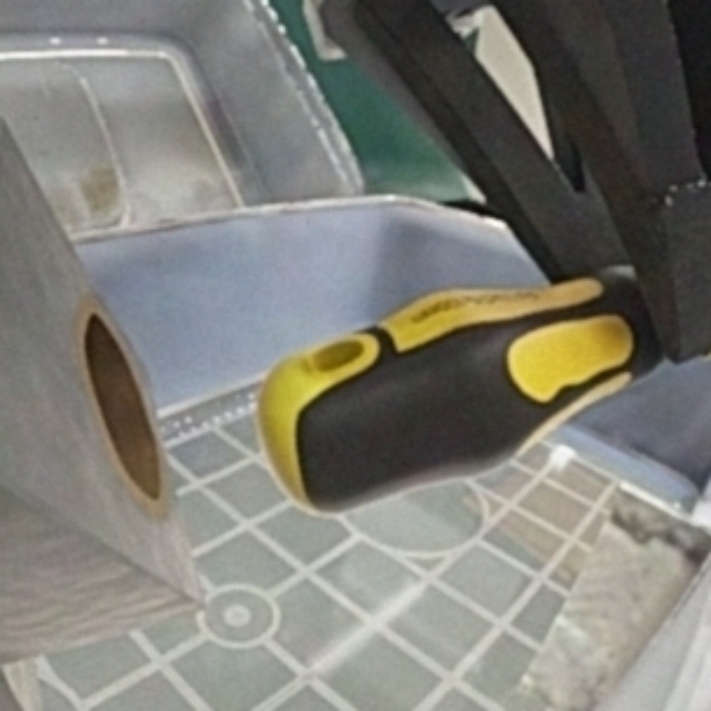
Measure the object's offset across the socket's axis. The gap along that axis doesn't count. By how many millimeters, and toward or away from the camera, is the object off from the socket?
6.3 mm away from the camera.
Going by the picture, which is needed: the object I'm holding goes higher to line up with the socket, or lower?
higher
